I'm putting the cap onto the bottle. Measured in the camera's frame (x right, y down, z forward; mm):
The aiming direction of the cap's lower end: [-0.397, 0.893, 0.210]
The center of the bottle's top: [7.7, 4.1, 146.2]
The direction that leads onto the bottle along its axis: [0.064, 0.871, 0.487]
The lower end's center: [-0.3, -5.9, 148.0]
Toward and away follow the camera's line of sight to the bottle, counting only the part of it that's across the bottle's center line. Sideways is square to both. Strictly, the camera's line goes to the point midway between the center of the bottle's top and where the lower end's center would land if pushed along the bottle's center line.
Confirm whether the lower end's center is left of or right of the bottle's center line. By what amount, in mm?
7.5 mm left

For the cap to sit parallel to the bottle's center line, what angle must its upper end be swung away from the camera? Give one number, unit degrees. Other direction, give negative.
-16.2

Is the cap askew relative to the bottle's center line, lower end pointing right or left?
left

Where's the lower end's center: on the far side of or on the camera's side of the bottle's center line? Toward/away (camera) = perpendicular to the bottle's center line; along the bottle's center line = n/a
far side
